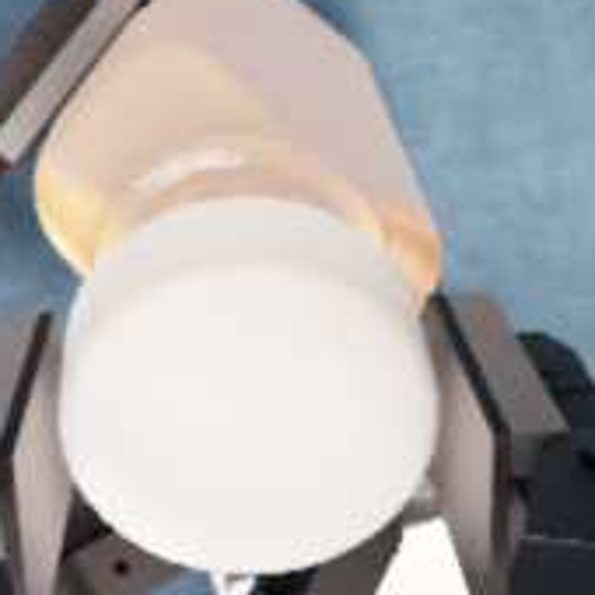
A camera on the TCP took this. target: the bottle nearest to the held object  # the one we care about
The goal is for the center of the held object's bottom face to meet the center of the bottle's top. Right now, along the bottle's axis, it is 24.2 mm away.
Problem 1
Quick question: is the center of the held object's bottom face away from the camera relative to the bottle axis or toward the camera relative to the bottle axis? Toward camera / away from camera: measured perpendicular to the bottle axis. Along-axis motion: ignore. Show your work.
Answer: Leading end at (245, 351), bottle at (242, 313)
Gap along the axis ≈ 24.2 mm
Pushed straight on, it lands at (242, 275)
Its miss has a component of 38.2 px toward the camera
Scale that way ≈ 7.09 px/mm
Offset = 38.2 / 7.09 = 5.4 mm
Final answer: toward
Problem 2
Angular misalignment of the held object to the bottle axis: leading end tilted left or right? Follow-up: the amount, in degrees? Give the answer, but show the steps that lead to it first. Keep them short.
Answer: Leading end at (245, 351)
10 mm back along its center line: (247, 404)
If it were straight, that would be at (246, 390)
The difference has a component of 0.6 px right
At about 9.28 px/mm, that's 0.6 / 9.28 = 0.1 mm
Its back end leans asin(0.1 / 10) = 1° that way, so its leading end points left
Final answer: left, 1°
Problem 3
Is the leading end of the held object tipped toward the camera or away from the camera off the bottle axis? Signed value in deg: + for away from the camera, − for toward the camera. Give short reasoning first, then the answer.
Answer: If it were straight, the held object would be seen about 24° from end-on
It's seen about 35° from end-on
Its back end leans 35 - 24 = 11° away from the camera, so its leading end points toward the camera
Final answer: -11
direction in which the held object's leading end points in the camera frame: [-0.01, -0.50, 0.87]
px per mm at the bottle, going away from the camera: 7.0
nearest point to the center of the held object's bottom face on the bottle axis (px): (245, 394)
